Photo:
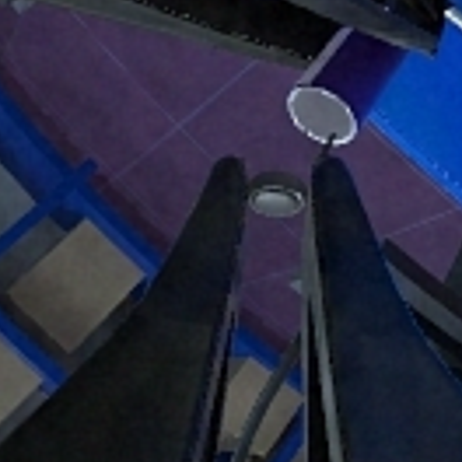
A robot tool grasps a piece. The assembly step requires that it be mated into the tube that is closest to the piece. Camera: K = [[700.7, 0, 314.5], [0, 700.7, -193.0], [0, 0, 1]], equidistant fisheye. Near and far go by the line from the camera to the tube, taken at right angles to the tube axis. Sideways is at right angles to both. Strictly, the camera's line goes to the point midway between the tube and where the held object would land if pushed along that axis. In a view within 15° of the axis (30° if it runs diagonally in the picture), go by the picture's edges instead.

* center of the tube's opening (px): (321, 115)
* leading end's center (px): (277, 186)
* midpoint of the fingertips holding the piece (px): (278, 180)
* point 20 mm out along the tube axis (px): (254, 200)
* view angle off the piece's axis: 54°
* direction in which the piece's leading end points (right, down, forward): [0.02, -0.39, 0.92]
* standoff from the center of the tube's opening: 13.5 mm
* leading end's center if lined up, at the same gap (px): (278, 171)
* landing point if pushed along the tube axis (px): (319, 131)

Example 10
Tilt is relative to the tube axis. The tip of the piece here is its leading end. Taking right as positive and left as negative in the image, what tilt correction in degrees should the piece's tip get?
26°

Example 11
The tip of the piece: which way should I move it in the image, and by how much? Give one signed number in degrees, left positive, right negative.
-26°

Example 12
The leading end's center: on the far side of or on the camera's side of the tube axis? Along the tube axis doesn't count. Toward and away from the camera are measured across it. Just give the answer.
far side
